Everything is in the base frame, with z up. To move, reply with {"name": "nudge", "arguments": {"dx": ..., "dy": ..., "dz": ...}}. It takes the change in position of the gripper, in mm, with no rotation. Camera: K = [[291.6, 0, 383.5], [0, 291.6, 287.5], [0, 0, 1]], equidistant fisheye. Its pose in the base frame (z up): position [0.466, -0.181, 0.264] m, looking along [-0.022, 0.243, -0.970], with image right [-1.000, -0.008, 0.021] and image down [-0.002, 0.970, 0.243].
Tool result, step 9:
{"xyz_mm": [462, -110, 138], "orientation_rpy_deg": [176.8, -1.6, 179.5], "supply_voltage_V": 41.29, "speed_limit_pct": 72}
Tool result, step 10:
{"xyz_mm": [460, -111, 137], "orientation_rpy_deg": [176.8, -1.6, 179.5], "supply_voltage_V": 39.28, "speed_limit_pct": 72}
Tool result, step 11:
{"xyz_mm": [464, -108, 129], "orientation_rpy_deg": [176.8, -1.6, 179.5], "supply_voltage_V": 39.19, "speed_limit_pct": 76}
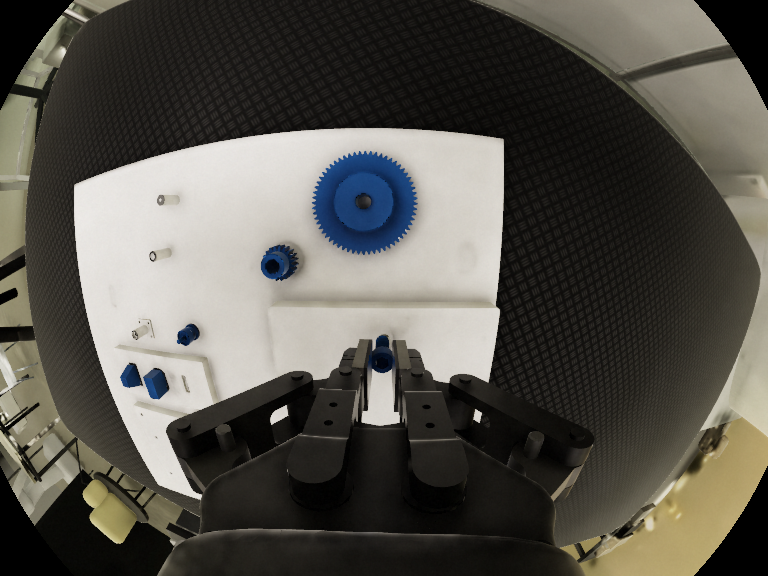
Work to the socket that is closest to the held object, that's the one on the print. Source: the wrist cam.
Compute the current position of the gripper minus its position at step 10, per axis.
[4, 3, -8]

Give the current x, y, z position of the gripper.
[464, -108, 129]
